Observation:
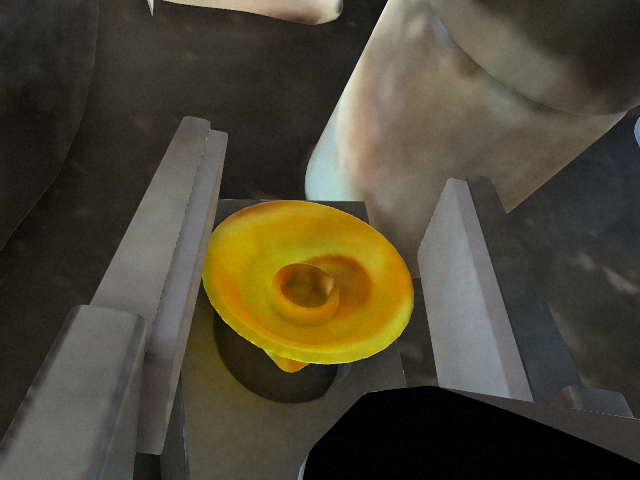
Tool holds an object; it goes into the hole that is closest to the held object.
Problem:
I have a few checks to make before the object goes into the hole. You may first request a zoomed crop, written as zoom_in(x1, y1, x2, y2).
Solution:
zoom_in(130, 190, 420, 480)
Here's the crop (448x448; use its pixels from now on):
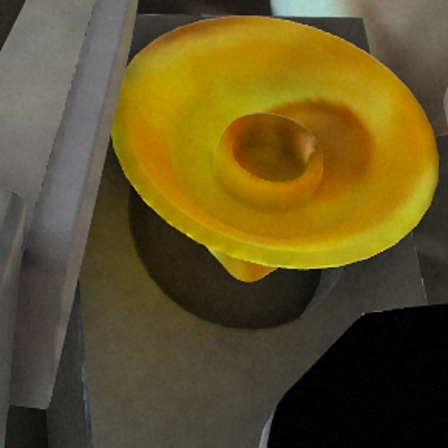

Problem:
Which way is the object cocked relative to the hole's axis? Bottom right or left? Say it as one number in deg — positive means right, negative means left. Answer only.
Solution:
5

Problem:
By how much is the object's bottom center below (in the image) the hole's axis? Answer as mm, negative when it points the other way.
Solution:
2.5

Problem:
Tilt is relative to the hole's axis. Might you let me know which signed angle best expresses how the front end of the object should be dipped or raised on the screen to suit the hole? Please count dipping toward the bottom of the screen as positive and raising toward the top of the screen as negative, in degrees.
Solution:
-18°

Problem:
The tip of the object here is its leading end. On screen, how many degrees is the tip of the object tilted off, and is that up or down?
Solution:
18°, down
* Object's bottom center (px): (250, 219)
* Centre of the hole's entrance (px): (243, 213)
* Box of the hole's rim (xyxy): [127, 108, 350, 330]
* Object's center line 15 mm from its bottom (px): (275, 137)
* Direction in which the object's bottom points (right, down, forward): [-0.22, 0.71, 0.67]
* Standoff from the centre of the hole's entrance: 4.7 mm
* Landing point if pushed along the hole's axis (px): (239, 231)
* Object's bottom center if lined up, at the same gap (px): (254, 200)
